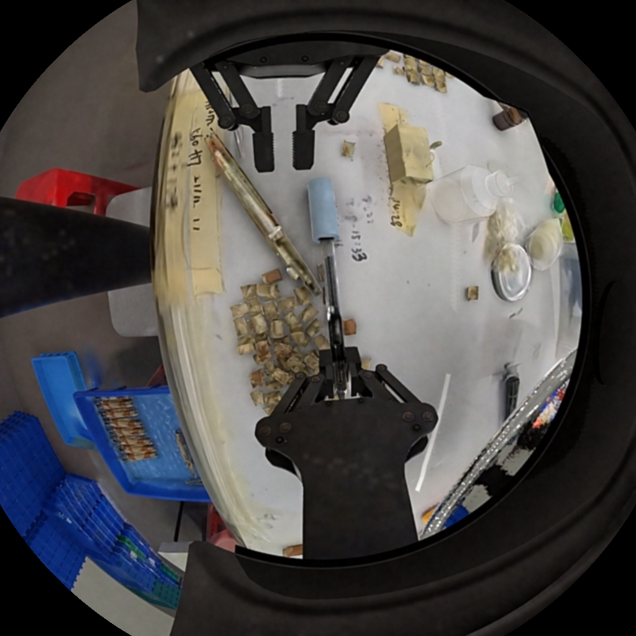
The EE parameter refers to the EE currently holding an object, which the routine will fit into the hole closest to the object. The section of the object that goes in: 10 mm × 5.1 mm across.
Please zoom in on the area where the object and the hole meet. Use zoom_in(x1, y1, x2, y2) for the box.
zoom_in(280, 200, 380, 300)
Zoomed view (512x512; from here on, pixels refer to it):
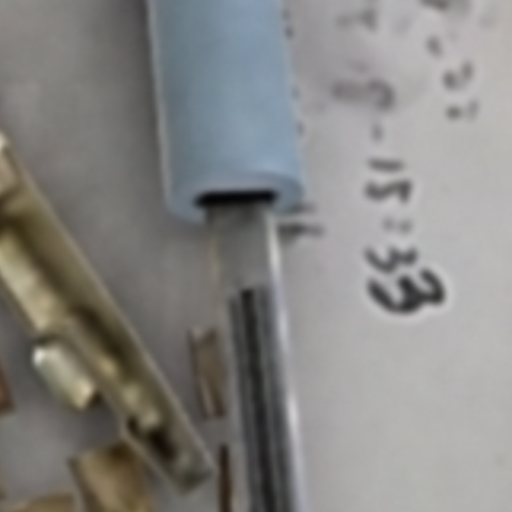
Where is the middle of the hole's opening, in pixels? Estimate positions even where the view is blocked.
[236, 198]
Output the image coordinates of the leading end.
[238, 210]
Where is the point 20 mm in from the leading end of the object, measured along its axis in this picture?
[252, 339]
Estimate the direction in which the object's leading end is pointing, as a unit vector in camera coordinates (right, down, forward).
[-0.09, -0.99, 0.08]
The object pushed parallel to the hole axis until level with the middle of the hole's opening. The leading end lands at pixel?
[238, 204]
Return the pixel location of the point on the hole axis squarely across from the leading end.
[236, 204]
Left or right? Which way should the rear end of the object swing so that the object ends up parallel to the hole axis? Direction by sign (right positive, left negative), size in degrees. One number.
0
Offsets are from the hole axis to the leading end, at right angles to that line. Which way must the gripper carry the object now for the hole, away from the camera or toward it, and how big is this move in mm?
Toward the camera, 2 mm.
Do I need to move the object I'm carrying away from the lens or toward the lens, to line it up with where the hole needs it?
I need to move it toward the lens.
